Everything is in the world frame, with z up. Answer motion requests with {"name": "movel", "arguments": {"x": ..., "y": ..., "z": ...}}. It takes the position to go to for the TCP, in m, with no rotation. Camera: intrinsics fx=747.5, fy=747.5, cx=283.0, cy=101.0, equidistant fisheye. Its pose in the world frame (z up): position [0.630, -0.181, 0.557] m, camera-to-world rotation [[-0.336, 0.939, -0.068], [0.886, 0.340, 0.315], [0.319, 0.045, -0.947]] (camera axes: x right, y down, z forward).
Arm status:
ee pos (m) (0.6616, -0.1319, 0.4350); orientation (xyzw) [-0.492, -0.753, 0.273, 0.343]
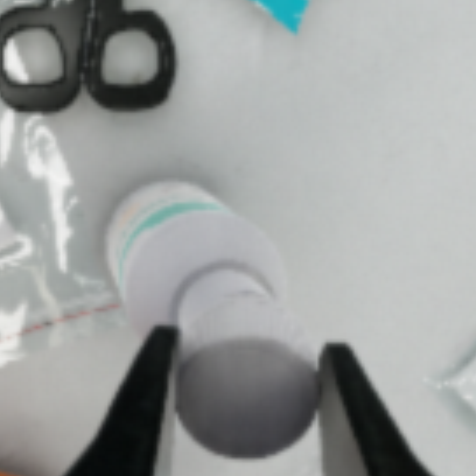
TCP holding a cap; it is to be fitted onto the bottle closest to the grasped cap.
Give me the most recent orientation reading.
[-0.492, -0.753, 0.273, 0.343]

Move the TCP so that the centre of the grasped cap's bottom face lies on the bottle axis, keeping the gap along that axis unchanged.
{"name": "movel", "arguments": {"x": 0.6617, "y": -0.1277, "z": 0.4350}}
